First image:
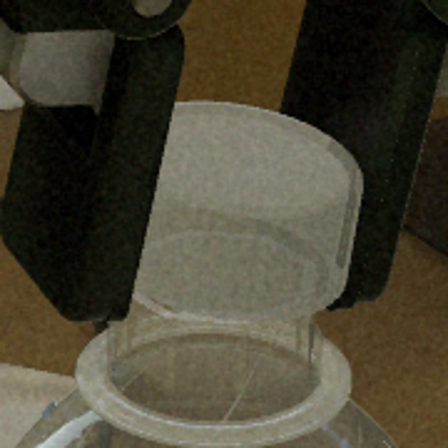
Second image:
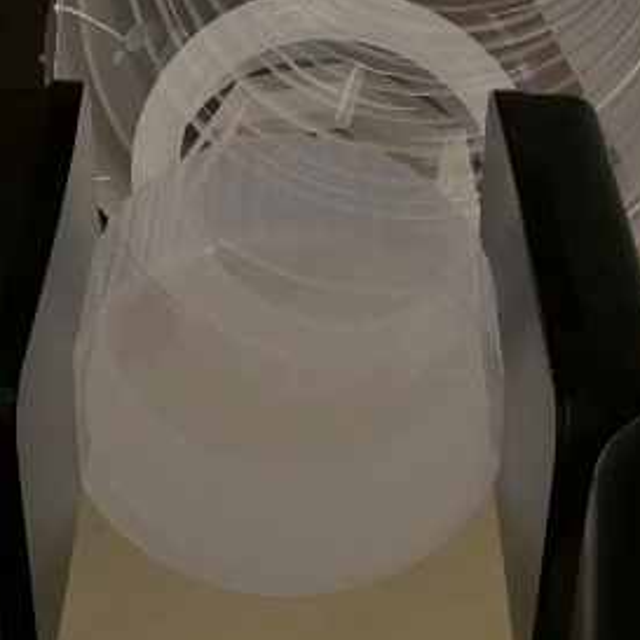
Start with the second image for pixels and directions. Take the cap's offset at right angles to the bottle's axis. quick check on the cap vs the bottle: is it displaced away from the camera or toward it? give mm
away from the camera, 3 mm
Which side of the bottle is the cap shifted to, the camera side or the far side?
The far side, 3 mm.
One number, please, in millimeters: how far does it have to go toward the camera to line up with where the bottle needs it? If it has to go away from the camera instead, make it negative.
+3 mm
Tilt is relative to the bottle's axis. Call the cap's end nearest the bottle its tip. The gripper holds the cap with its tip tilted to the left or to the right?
The tip is tilted to the left.
